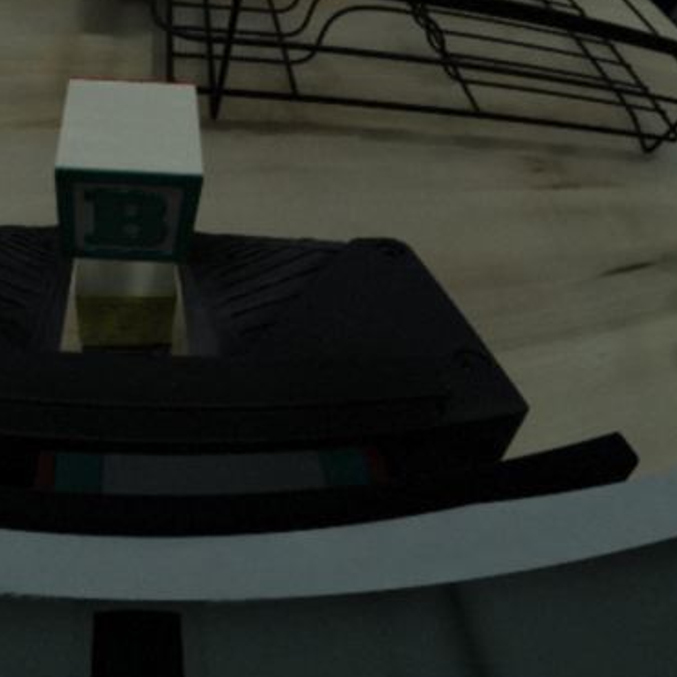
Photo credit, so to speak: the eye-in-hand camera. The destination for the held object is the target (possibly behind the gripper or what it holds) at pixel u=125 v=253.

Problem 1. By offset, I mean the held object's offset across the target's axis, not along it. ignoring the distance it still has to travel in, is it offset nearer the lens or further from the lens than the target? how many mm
nearer the lens, 9.5 mm
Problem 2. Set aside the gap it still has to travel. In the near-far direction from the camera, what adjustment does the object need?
Move it farther from the camera.
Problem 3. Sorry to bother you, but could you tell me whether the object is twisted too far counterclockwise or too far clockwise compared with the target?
Clockwise
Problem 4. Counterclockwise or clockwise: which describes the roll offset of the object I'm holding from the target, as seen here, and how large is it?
Clockwise, 3°.
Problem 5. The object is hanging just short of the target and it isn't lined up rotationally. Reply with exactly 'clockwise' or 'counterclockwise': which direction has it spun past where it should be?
clockwise
